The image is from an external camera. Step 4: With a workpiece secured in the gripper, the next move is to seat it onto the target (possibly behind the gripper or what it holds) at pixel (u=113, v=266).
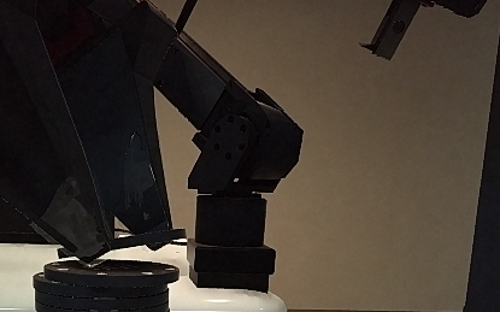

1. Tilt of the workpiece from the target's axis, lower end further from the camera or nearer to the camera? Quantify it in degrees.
nearer, 5°
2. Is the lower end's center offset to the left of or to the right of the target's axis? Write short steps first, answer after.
Lower end at (124, 248), target at (113, 266)
Gap along the axis ≈ 4.9 mm
Pushed straight on, it lands at (123, 264)
Its miss has a component of 10.4 px to the right
Scale that way ≈ 3.42 px/mm
Offset = 10.4 / 3.42 = 3.0 mm
So: right
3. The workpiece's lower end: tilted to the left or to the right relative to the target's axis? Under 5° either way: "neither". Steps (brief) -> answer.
Lower end at (124, 248)
10 mm back along its center line: (118, 215)
If it were straight, that would be at (124, 214)
The difference has a component of 6.6 px to the left
At about 3.39 px/mm, that's 6.6 / 3.39 = 1.9 mm
Its tail end leans asin(1.9 / 10) = 11° that way, so its lower end points to the right
So: right
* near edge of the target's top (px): (112, 275)
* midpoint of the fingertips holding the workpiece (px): (128, 247)
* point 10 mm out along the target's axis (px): (113, 232)
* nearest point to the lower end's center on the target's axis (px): (113, 249)
